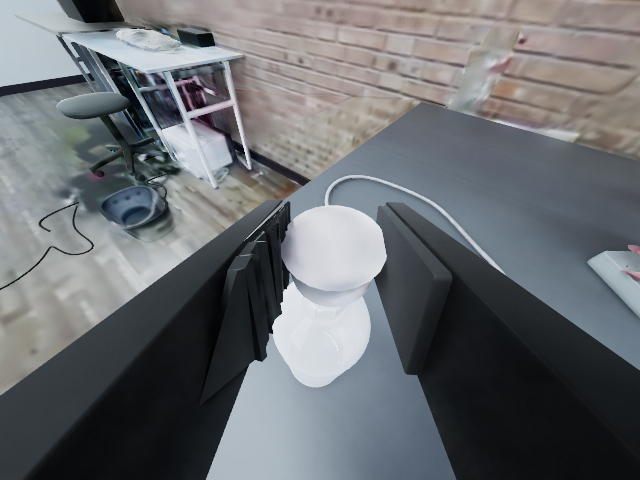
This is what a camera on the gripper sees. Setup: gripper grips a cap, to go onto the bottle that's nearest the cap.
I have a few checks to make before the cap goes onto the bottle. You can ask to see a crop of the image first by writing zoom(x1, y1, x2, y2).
zoom(260, 220, 420, 380)
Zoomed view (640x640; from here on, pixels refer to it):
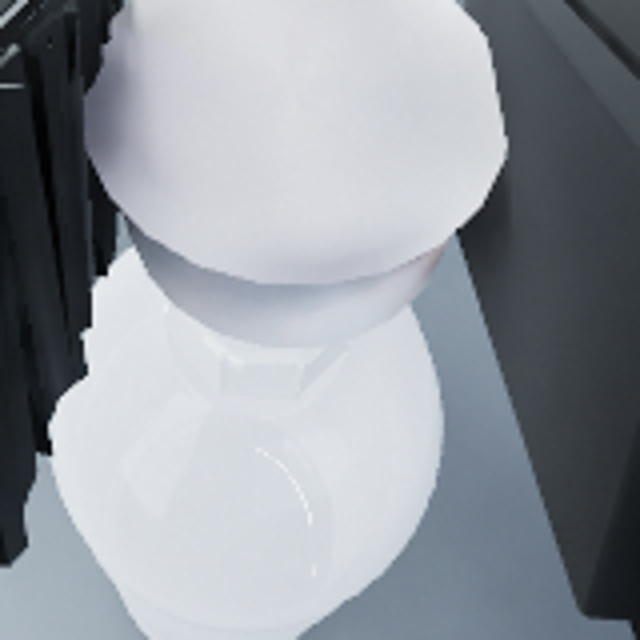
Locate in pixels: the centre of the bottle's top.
(266, 269)
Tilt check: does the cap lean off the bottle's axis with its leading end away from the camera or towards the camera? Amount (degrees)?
away, 1°
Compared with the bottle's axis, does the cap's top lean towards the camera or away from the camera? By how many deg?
towards, 1°
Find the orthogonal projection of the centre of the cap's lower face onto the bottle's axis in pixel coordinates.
(286, 142)
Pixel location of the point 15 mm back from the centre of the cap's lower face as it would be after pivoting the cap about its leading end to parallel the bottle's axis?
(303, 96)
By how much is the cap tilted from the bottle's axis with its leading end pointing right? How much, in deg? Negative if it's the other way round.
3
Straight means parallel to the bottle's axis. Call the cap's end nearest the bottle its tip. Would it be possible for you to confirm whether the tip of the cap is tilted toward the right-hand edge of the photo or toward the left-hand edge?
It is tilted toward the right-hand edge.
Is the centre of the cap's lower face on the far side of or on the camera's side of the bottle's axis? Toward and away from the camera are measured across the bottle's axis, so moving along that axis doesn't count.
camera's side
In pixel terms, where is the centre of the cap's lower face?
(287, 189)
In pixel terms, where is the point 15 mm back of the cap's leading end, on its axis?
(292, 96)
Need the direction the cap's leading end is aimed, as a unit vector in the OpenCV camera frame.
[0.02, 0.62, 0.79]
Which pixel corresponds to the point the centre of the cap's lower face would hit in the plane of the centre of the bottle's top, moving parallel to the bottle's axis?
(265, 309)
